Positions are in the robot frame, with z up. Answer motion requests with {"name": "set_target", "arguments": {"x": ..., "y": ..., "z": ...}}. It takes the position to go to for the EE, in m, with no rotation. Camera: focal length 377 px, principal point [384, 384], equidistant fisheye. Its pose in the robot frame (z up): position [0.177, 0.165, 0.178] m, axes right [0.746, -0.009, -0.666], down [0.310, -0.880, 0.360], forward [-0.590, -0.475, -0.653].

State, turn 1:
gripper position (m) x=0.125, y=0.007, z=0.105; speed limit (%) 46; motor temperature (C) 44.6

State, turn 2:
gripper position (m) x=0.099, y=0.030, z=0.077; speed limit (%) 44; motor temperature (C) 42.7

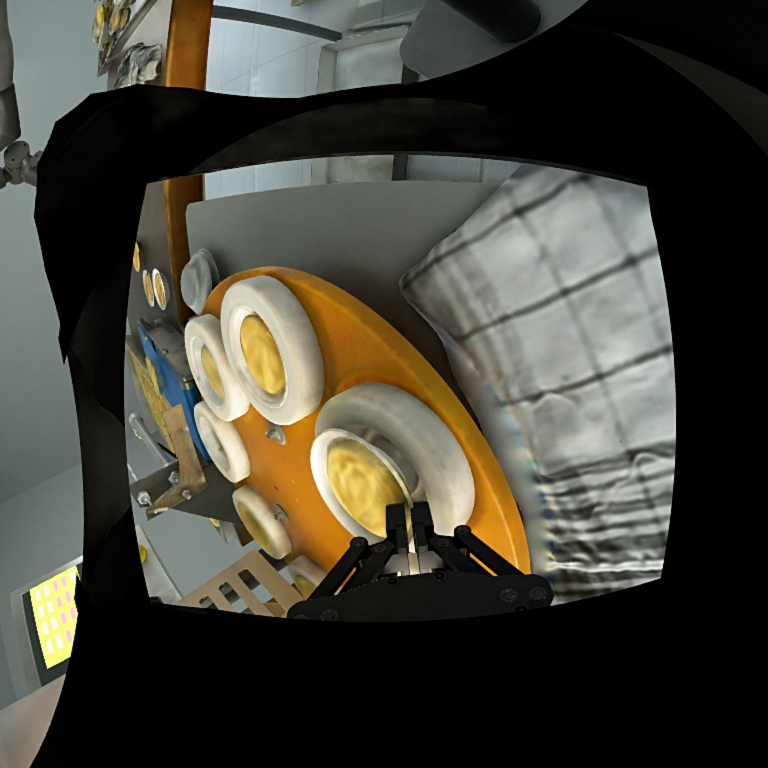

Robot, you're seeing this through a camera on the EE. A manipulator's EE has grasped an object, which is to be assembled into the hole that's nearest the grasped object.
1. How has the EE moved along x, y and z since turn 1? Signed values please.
x=-0.026, y=0.023, z=-0.028
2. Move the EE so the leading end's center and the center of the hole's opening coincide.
{"name": "set_target", "arguments": {"x": 0.097, "y": 0.026, "z": 0.075}}
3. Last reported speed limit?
44%
